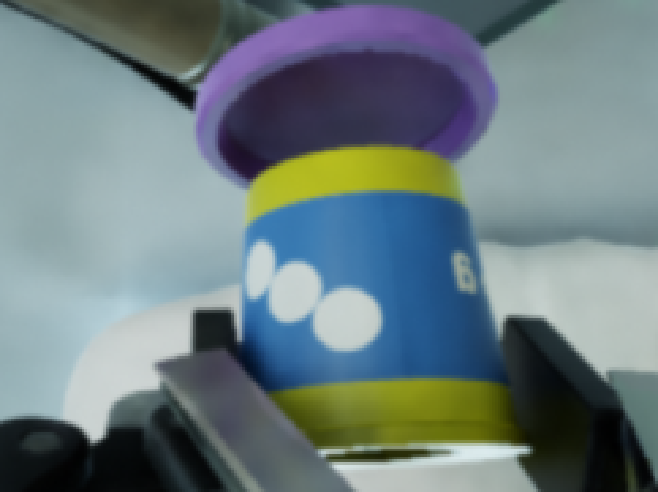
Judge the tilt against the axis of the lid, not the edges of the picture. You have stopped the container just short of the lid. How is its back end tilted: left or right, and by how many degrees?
Left, 2°
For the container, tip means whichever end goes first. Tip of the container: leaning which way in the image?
Right
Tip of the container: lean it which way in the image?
Left
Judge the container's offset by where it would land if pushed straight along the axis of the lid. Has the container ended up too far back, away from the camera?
Yes
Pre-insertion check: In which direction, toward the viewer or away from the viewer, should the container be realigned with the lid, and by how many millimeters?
Toward the viewer, 11 mm
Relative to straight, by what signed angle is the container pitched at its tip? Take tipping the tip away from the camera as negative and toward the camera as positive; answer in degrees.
+10°
